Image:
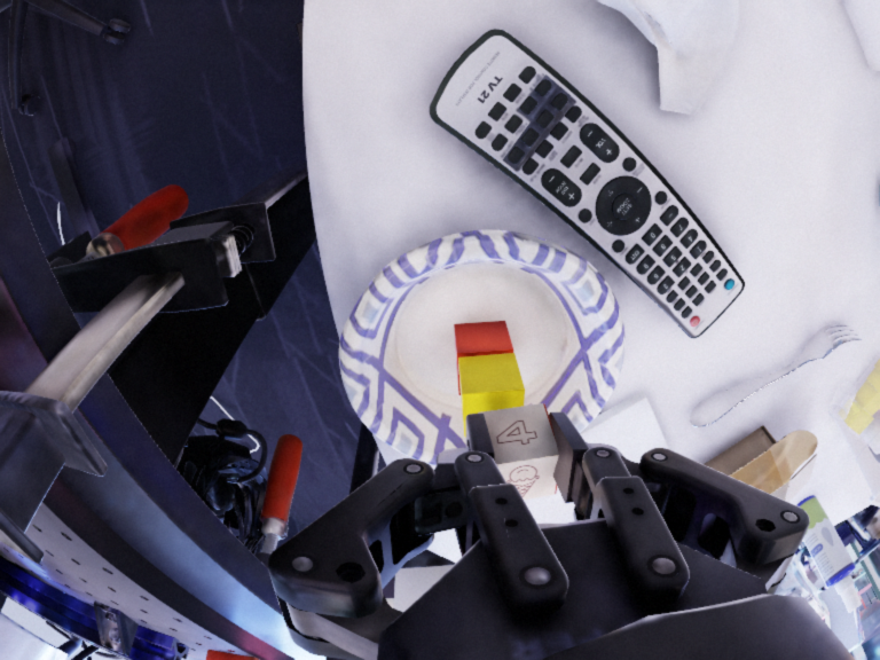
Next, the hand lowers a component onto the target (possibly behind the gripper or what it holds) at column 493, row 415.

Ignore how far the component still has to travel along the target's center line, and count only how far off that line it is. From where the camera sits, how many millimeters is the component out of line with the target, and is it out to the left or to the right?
6.4 mm, to the right
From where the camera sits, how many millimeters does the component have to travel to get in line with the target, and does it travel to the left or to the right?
6.4 mm, to the left
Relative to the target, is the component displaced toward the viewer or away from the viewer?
Toward the viewer
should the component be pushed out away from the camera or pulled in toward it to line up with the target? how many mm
pushed out away from the camera, 3.7 mm
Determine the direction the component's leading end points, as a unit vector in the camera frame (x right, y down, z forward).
[-0.04, -0.55, 0.84]
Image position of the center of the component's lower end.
(511, 429)
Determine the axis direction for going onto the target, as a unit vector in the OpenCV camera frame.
[-0.02, -0.54, 0.84]
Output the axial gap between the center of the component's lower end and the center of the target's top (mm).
14.9
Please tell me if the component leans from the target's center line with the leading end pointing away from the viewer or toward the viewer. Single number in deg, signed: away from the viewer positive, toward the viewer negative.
0
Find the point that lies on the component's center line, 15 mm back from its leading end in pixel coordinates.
(516, 455)
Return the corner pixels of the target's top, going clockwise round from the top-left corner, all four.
(461, 395), (525, 389), (522, 432), (464, 438)
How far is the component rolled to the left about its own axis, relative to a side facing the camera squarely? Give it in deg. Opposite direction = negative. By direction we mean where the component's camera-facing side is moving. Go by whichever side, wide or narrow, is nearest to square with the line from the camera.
-8
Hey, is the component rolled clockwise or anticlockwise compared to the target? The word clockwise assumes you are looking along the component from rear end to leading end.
anticlockwise
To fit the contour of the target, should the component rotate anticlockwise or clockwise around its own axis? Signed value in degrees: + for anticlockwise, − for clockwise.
-2
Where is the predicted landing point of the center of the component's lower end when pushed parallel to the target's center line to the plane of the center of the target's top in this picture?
(506, 406)
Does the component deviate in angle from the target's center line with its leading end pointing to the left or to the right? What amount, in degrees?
1° left
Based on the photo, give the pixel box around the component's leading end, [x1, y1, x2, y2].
[475, 402, 544, 454]
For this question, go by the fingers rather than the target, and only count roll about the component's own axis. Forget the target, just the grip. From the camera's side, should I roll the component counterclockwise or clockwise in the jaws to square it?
clockwise
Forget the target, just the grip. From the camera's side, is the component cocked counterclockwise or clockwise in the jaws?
counterclockwise
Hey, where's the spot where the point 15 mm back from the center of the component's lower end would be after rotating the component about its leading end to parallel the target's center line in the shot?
(516, 455)
